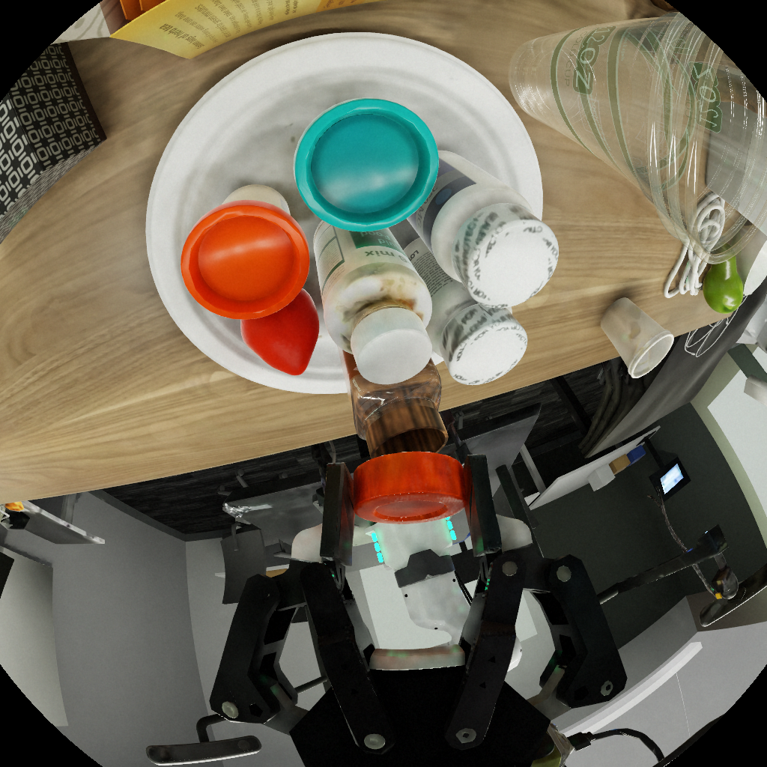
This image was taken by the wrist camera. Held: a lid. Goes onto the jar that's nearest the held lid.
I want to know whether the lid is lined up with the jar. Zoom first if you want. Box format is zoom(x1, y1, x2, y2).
zoom(290, 350, 510, 570)
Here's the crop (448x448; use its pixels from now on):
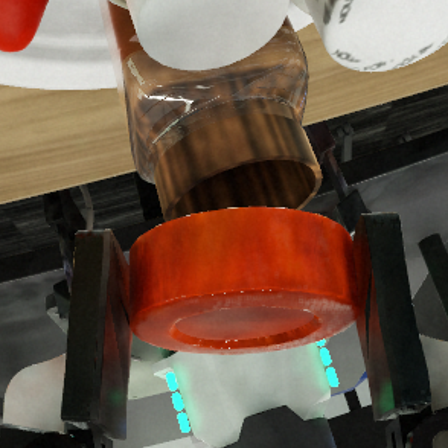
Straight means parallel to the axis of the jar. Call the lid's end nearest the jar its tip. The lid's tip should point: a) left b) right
a
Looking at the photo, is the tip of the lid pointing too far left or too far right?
It's pointing too far right.
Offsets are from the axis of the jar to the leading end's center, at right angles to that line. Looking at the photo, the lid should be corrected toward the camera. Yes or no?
No
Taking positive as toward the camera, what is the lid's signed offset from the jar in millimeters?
+12.1 mm
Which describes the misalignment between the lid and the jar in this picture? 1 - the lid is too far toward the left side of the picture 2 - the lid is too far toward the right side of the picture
1
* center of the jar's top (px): (245, 202)
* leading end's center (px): (241, 255)
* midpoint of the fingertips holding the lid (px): (239, 230)
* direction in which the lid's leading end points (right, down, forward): [-0.02, -0.78, 0.62]
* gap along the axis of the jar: 16.6 mm
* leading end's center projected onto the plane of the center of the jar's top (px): (218, 185)
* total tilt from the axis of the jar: 13 degrees
